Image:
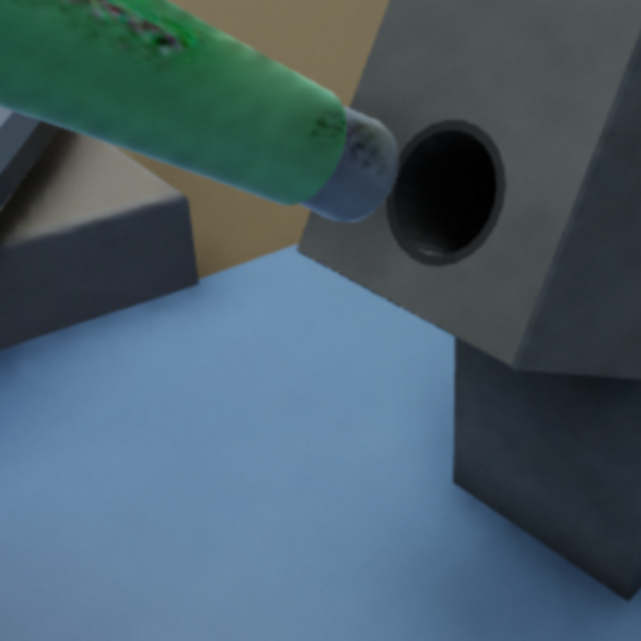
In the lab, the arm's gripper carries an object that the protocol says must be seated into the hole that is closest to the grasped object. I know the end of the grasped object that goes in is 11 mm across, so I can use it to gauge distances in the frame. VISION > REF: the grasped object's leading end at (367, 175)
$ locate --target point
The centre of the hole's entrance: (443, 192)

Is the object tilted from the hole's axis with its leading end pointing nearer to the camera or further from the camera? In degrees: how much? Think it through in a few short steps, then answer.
Leading end at (367, 175)
20 mm back along its center line: (187, 95)
If it were straight, that would be at (193, 126)
The difference has a component of 16.8 px further from the camera
At about 8.44 px/mm, that's 16.8 / 8.44 = 2.0 mm
Its back end leans asin(2.0 / 20) = 6° that way, so its leading end points nearer to the camera
=> 6 degrees nearer
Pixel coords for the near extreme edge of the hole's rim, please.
(493, 206)
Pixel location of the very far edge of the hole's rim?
(397, 179)
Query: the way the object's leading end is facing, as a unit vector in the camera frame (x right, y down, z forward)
[0.60, 0.29, 0.74]
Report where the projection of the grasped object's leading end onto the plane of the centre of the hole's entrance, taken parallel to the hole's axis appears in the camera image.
(444, 197)
